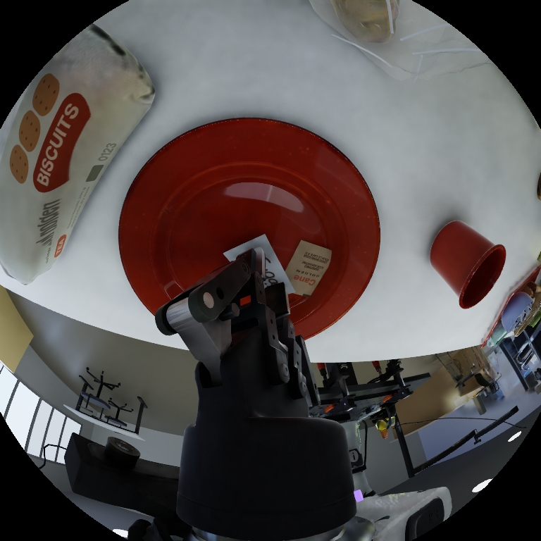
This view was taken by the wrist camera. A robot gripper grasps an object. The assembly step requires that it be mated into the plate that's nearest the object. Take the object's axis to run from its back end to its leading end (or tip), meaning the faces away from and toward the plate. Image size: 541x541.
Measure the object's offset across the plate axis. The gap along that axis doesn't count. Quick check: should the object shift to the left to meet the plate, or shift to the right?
It should shift to the left.
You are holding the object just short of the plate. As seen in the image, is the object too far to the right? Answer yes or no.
Yes
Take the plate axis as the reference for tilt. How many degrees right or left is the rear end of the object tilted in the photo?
13° left.
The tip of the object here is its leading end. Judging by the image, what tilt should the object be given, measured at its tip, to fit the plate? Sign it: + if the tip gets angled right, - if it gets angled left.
-13°
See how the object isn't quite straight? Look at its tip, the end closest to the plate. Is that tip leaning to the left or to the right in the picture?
Right
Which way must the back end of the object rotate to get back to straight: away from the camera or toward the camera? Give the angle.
Toward the camera, 5°
